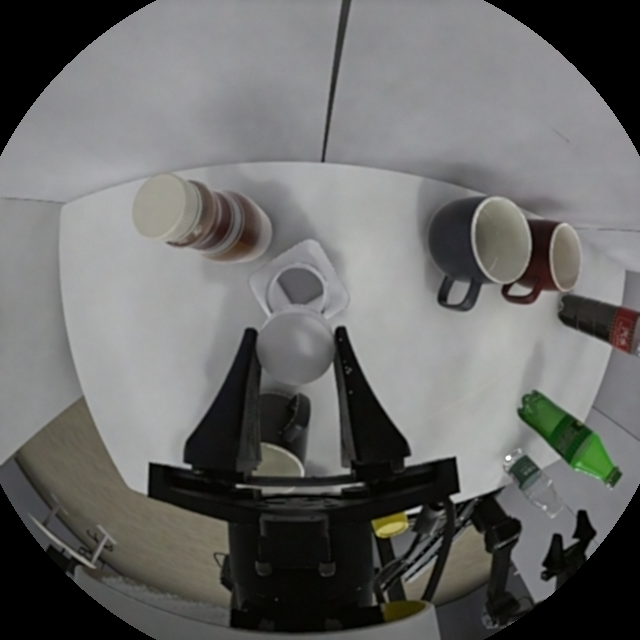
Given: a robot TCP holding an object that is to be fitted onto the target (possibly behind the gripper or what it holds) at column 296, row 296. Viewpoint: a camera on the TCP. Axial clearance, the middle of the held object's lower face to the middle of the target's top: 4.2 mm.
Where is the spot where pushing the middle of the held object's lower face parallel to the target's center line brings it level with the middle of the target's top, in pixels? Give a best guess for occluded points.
(297, 337)
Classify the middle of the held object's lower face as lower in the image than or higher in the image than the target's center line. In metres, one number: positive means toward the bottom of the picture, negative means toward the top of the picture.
0.0244
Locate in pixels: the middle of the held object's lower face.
(297, 339)
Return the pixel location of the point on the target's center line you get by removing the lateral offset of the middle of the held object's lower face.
(296, 297)
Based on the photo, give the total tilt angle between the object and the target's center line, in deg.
1 deg
